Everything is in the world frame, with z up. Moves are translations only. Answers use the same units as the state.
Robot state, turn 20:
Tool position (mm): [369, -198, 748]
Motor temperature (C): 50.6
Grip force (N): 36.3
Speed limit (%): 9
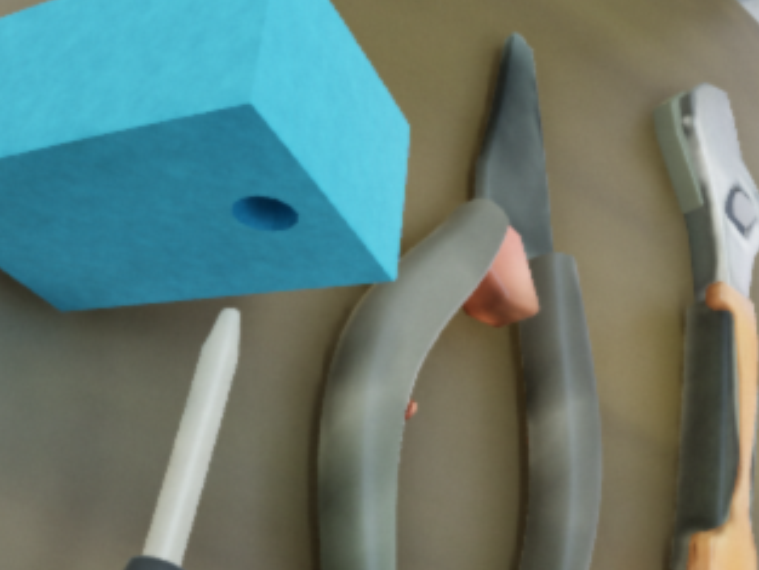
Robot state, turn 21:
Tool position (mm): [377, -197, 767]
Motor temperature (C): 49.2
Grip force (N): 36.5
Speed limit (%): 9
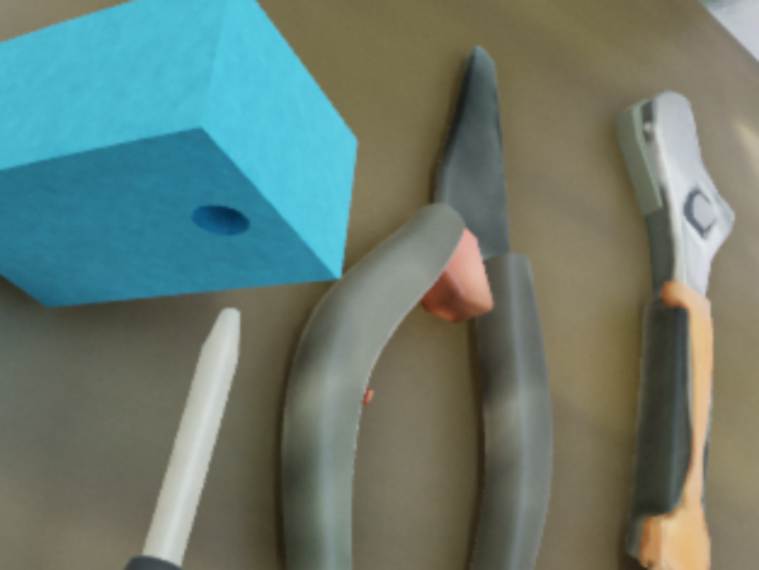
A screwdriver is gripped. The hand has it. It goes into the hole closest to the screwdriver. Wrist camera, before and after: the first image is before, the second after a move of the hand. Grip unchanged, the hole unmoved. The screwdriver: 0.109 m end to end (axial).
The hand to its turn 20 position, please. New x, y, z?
[369, -198, 748]
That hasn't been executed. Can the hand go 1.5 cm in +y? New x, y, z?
[377, -182, 767]
